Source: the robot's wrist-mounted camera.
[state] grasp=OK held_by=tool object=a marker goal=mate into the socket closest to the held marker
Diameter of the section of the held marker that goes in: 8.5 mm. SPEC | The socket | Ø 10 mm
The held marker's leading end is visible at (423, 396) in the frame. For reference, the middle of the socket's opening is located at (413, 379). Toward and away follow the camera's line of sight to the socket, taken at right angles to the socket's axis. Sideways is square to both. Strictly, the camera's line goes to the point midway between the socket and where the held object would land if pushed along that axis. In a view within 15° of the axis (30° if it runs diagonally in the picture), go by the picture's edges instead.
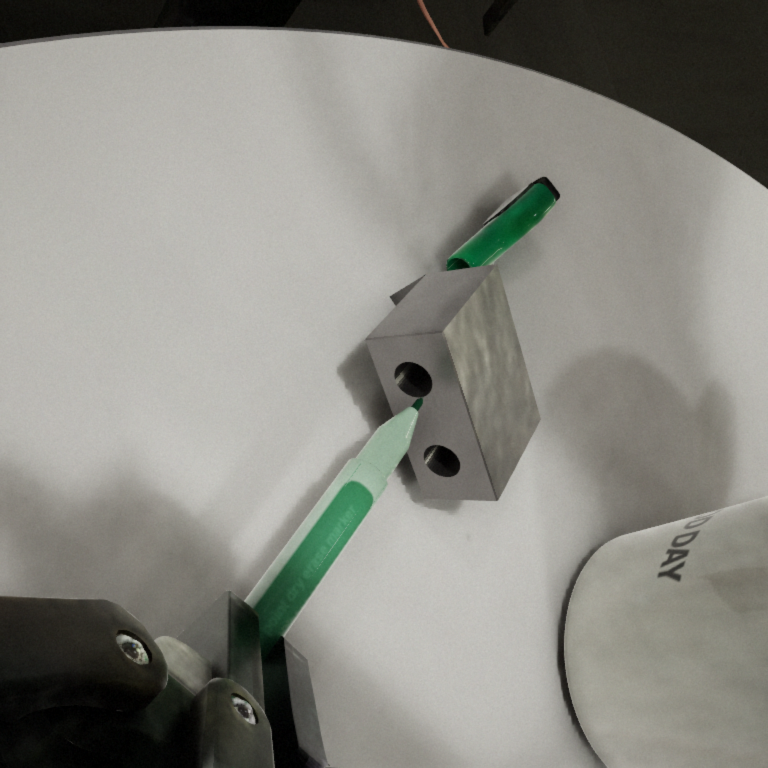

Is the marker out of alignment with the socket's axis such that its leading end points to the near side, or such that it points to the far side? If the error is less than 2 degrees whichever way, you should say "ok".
near side
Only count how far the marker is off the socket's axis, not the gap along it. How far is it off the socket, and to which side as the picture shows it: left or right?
4.3 mm to the right
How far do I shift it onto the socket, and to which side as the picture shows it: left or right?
4.3 mm to the left
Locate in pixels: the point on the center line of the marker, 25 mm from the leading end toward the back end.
(367, 474)
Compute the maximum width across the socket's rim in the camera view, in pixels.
42
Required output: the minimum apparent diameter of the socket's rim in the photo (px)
31
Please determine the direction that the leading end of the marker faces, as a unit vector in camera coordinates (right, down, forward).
[0.52, -0.68, 0.53]
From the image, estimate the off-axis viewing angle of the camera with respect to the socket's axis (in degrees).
41
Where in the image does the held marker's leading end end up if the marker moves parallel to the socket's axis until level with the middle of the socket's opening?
(430, 386)
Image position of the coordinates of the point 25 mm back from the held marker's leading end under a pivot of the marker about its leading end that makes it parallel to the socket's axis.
(376, 459)
